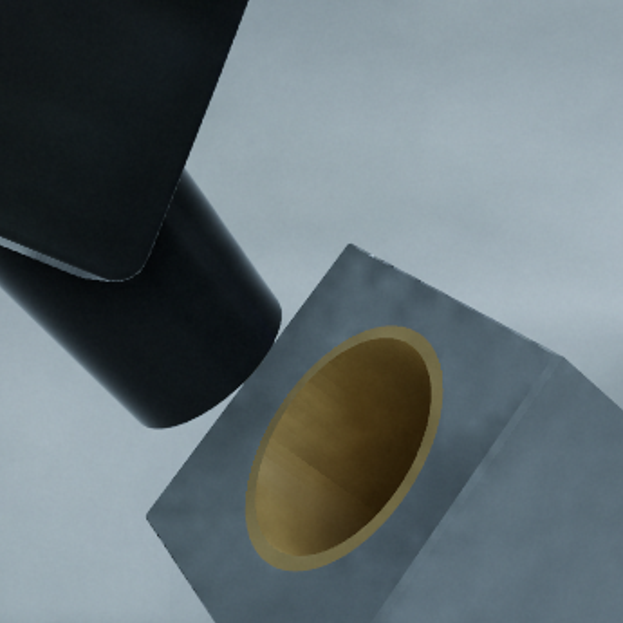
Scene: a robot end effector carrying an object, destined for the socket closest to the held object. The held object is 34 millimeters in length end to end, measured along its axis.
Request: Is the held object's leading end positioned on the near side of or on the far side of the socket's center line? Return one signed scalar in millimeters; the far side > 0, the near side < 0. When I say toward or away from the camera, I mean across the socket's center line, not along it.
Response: 4

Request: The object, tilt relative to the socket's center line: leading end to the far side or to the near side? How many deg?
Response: 2 deg to the near side

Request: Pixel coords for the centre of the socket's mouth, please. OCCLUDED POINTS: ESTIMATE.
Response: [340, 441]

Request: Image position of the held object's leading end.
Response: [210, 361]

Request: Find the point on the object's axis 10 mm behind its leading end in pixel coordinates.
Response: [145, 285]

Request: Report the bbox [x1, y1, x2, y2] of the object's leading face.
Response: [138, 294, 285, 433]

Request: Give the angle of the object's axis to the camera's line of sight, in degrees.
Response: 64

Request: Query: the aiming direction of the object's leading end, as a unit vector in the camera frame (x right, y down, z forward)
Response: [0.55, 0.76, 0.35]

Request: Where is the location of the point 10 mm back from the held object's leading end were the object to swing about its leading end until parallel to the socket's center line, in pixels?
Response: [131, 303]

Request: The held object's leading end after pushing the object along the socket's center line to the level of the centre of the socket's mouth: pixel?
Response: [311, 434]
